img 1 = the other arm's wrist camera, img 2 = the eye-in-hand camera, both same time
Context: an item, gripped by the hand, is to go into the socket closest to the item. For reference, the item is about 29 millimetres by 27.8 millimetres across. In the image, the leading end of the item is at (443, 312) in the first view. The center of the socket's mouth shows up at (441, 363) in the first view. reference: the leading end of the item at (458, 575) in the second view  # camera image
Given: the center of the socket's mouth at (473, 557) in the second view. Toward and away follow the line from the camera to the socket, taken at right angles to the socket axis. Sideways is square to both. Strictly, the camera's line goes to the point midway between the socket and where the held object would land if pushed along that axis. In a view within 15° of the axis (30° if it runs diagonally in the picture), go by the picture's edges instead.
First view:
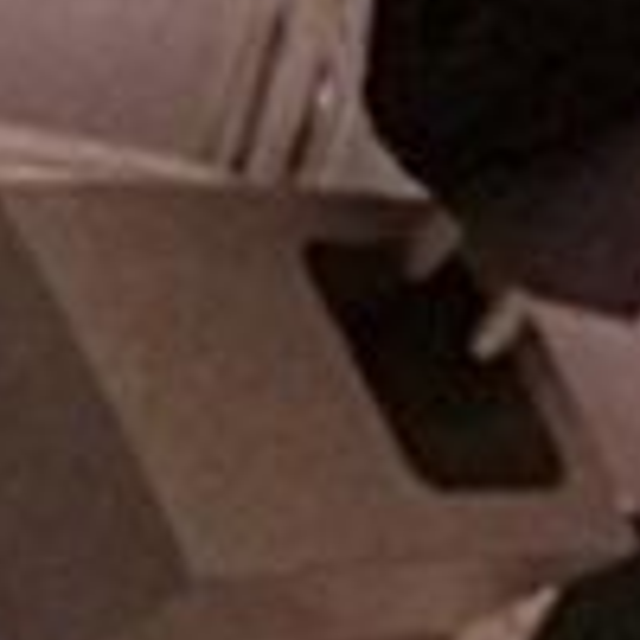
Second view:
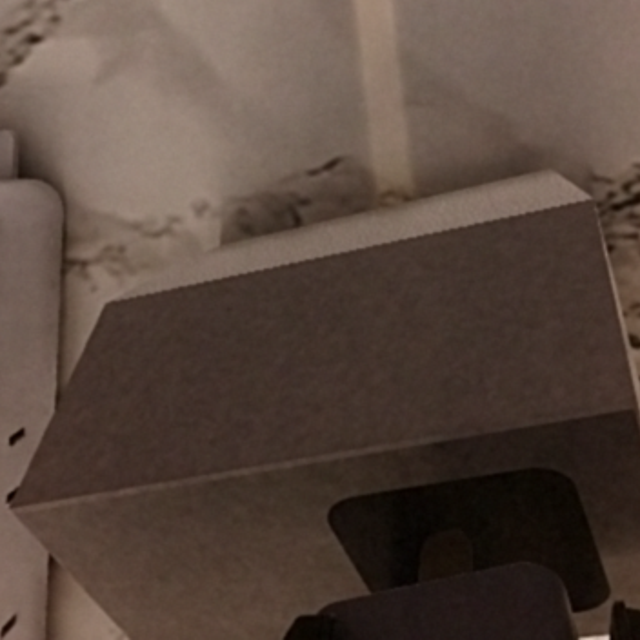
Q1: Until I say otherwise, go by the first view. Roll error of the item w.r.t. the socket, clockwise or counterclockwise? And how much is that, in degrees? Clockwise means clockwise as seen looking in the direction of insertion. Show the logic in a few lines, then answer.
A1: Across its leading end, its midline runs from (406, 271) to (480, 356)
Matched to the socket, that would run from (406, 270) to (480, 356)
So it's rolled about 1° clockwise
Answer: 1° clockwise

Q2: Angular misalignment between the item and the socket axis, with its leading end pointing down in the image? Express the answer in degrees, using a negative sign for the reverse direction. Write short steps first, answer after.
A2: Leading end at (443, 312)
10 mm back along its center line: (483, 256)
If it were straight, that would be at (493, 277)
The difference has a component of 22.7 px up in the image
At about 9.26 px/mm, that's 22.7 / 9.26 = 2.5 mm
Its rear end leans asin(2.5 / 10) = 14° that way, so its leading end points down in the image
Answer: 14
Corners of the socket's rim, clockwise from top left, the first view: (287, 237), (456, 249), (577, 490), (418, 494)
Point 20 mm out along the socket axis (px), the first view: (543, 294)
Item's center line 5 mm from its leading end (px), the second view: (459, 607)
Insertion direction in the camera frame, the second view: [0.02, -0.54, 0.84]
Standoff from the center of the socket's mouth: 4.9 mm
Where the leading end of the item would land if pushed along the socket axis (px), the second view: (458, 539)
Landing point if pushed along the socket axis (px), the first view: (420, 329)
